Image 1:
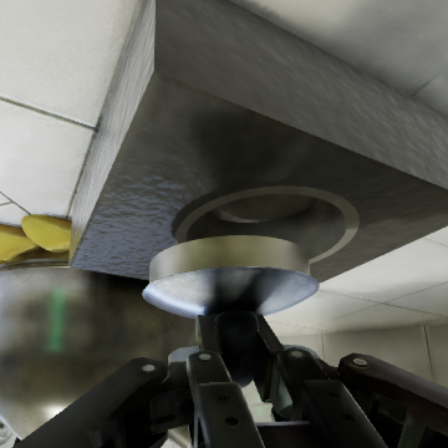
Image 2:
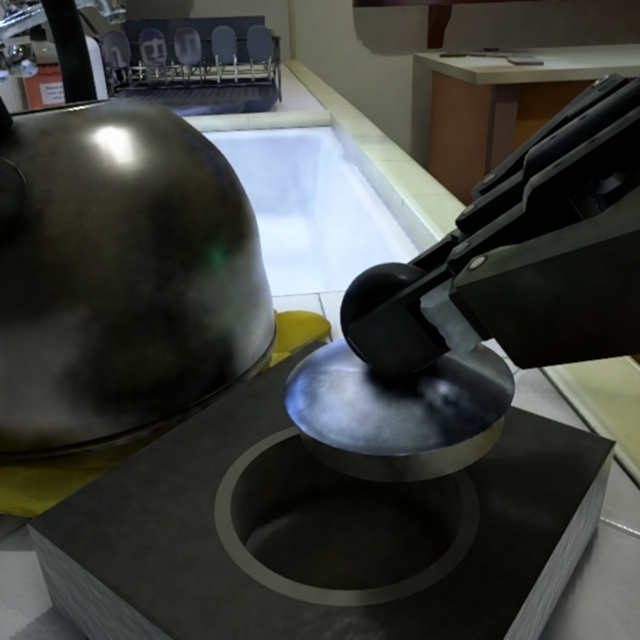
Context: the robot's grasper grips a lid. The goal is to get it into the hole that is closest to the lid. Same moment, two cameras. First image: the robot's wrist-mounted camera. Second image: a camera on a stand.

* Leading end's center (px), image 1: (227, 266)
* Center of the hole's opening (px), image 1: (262, 239)
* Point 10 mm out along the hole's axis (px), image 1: (263, 258)
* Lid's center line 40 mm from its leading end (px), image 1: (230, 357)
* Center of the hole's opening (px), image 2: (345, 495)
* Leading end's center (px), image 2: (398, 413)
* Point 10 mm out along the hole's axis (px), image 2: (345, 471)
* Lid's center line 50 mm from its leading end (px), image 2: (388, 277)
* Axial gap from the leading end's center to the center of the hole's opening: 20.9 mm
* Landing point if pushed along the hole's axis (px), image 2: (397, 462)
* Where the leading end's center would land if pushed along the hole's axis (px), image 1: (226, 223)
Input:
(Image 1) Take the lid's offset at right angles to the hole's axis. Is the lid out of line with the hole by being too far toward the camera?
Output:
Yes
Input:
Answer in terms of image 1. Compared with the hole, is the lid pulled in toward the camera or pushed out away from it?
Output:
Pulled in
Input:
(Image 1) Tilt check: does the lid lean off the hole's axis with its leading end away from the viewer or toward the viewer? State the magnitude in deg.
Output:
Toward, 5 deg
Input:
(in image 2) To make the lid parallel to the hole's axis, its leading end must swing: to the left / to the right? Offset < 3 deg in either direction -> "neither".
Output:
Left
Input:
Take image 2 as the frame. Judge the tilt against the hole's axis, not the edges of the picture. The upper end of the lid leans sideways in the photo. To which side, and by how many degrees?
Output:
Left, 5°
